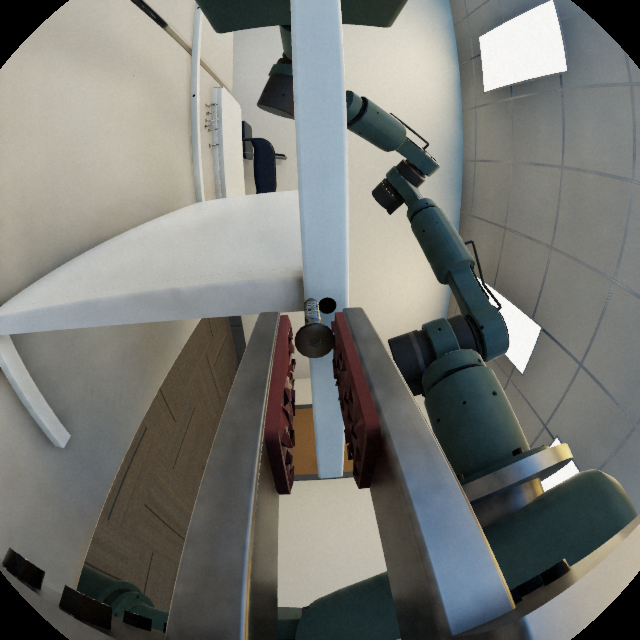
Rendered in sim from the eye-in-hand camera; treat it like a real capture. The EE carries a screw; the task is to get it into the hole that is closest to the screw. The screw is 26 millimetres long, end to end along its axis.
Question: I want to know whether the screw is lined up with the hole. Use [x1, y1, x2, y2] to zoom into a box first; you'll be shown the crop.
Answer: [260, 270, 360, 370]
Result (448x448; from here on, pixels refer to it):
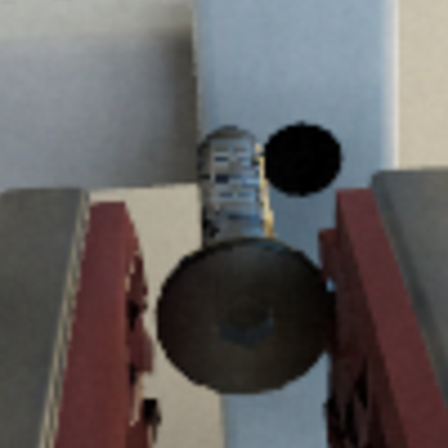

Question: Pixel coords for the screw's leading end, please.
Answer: [229, 153]

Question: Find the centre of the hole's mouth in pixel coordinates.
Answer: [301, 160]

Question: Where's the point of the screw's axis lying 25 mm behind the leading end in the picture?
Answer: [244, 315]

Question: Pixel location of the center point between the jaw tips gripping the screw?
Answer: [235, 318]

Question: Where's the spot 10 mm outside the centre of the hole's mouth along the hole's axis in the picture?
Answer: [312, 225]

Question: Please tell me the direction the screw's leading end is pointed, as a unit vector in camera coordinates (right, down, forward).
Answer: [-0.06, -0.42, 0.90]

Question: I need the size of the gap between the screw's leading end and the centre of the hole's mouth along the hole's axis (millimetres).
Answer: 1.6 mm

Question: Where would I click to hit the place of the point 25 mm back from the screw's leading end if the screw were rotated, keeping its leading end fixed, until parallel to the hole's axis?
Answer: [240, 347]

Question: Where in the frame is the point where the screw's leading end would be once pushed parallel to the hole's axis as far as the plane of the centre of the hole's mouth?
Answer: [228, 143]

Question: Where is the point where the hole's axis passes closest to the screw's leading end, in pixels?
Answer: [303, 169]

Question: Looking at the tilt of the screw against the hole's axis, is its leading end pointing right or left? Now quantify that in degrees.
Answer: Left, 1°

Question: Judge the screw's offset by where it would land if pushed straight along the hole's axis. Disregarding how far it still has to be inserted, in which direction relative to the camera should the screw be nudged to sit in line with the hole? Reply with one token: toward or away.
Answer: away

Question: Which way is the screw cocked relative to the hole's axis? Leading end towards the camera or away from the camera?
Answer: Away

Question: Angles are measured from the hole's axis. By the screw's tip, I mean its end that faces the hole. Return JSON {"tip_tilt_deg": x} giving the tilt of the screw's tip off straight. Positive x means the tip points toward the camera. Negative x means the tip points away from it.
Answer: {"tip_tilt_deg": -5}
